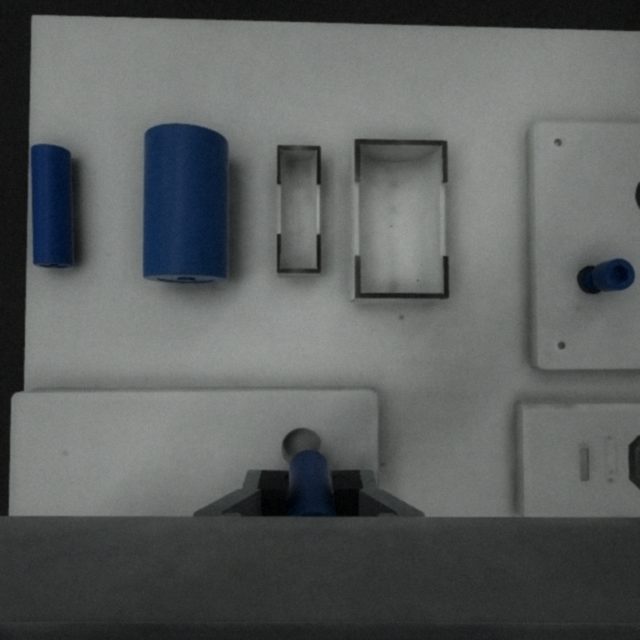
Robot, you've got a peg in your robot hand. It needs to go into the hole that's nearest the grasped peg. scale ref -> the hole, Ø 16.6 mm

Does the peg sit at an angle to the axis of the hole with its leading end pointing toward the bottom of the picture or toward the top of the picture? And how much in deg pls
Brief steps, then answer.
Leading end at (308,468)
30 mm back along its center line: (310,505)
If it were straight, that would be at (310,492)
The difference has a component of 13.3 px toward the bottom of the picture
At about 2.9 px/mm, that's 13.3 / 2.9 = 4.6 mm
Its back end leans asin(4.6 / 30) = 9° that way, so its leading end points toward the top of the picture
Final answer: Up, 9°
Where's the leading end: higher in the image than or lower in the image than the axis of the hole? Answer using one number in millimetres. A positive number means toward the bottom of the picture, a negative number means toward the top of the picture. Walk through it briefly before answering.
Leading end at (308,468), hole at (302,448)
Gap along the axis ≈ 1.9 mm
Pushed straight in, it lands at (308,466)
Its miss has a component of 18.5 px toward the bottom of the picture
Scale that way ≈ 2.43 px/mm
Offset = 18.5 / 2.43 = 7.6 mm
Final answer: +7.6
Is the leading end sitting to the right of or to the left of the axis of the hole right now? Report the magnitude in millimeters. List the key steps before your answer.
Leading end at (308,468), hole at (302,448)
Gap along the axis ≈ 1.9 mm
Pushed straight in, it lands at (308,466)
Its miss has a component of 6.7 px to the right
Scale that way ≈ 2.41 px/mm
Offset = 6.7 / 2.41 = 2.8 mm
Final answer: Right, 2.8 mm
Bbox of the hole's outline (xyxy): [282, 428, 322, 469]
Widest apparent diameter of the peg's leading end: 40 px
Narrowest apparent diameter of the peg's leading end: 37 px
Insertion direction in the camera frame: [-0.04, 0.03, 1.00]
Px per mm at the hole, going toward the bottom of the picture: 2.4
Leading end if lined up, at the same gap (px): (302,449)
